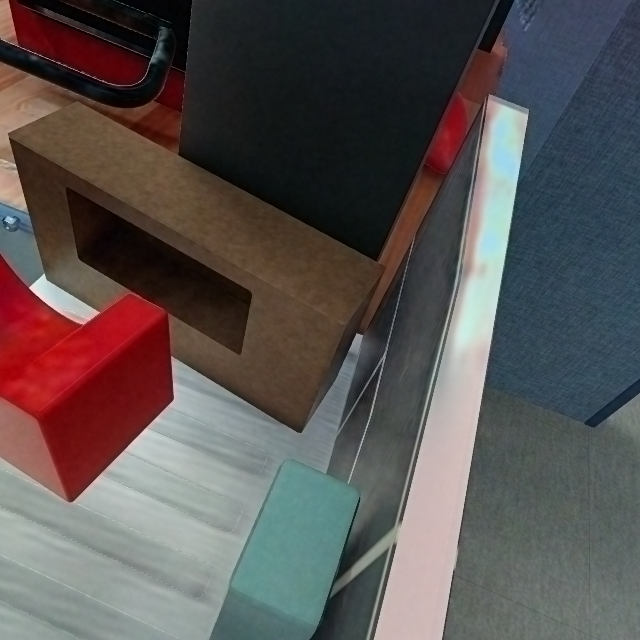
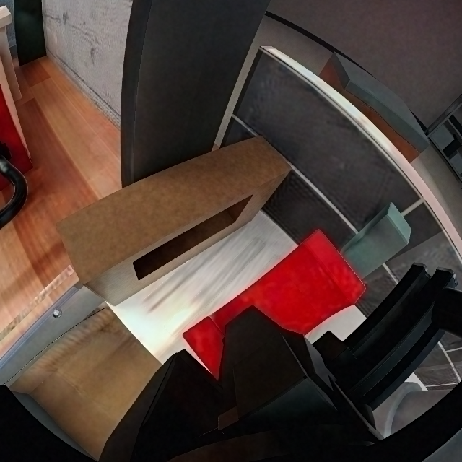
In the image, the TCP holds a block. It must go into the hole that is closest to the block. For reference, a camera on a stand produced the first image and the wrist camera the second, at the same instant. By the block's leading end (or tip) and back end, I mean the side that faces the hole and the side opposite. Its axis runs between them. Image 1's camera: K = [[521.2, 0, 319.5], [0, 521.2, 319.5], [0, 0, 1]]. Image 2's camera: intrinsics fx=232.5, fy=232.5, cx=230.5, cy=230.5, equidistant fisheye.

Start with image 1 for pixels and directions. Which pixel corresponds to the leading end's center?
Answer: (64, 300)

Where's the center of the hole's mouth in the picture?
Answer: (156, 274)

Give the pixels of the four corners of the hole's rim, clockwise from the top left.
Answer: (64, 185), (252, 292), (240, 356), (78, 259)

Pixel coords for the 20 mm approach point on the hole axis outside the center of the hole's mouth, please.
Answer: (106, 316)

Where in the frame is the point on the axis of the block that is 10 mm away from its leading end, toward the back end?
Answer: (26, 326)

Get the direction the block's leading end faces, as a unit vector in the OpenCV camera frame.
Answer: [0.46, -0.56, 0.69]

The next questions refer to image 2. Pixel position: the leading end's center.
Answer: (250, 285)

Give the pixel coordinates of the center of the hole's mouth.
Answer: (194, 237)

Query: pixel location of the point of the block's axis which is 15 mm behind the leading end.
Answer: (275, 316)

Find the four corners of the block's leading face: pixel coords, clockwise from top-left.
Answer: (180, 334), (319, 227), (291, 253), (184, 334)

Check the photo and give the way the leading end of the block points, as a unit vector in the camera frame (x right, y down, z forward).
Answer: [-0.61, -0.75, 0.25]

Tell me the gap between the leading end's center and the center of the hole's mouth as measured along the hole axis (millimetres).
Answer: 31

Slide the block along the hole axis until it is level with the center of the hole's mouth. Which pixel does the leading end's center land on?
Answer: (201, 220)

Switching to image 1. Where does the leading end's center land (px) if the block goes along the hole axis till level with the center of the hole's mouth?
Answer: (155, 230)

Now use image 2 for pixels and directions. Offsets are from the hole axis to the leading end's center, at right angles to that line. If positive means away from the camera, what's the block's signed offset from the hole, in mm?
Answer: -15 mm

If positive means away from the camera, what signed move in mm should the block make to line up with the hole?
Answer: +15 mm

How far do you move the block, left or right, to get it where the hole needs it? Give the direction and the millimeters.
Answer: 7 mm left

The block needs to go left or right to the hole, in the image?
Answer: Left

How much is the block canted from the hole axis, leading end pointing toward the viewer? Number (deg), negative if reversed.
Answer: -4

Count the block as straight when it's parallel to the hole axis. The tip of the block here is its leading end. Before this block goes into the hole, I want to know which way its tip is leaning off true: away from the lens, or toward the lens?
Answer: Away from the lens

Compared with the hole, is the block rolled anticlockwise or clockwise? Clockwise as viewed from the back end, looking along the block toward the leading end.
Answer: Anticlockwise
